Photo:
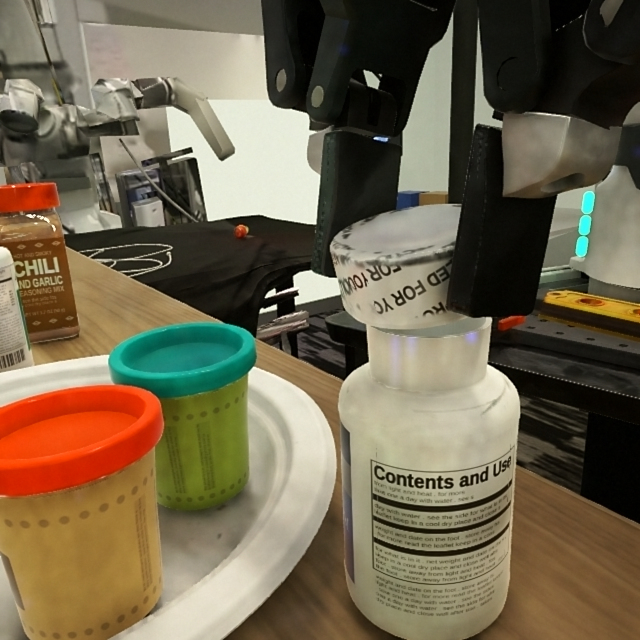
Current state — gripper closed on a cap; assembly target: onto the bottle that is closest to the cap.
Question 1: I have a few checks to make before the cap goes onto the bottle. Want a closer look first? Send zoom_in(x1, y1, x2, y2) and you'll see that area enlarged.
zoom_in(300, 160, 540, 400)
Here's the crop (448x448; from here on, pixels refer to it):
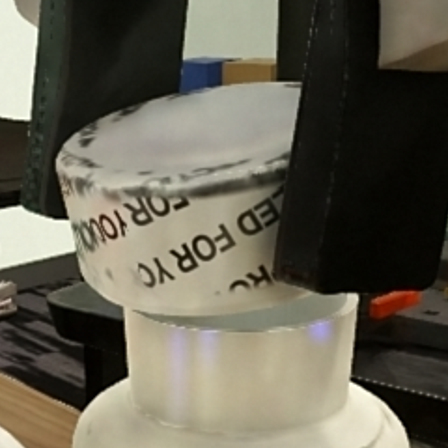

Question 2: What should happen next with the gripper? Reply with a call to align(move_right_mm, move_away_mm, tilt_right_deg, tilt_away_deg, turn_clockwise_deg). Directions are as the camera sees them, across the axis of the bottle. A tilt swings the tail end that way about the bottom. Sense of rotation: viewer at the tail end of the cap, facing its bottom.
align(1.5, 1.6, 7, 9, 0)
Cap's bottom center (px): (226,253)
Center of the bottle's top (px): (238,294)
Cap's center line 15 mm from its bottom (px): (211,145)
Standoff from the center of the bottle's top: 6.1 mm
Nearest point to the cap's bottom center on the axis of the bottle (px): (238,250)
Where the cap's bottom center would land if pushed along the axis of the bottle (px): (226,297)
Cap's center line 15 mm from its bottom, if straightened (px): (227,139)
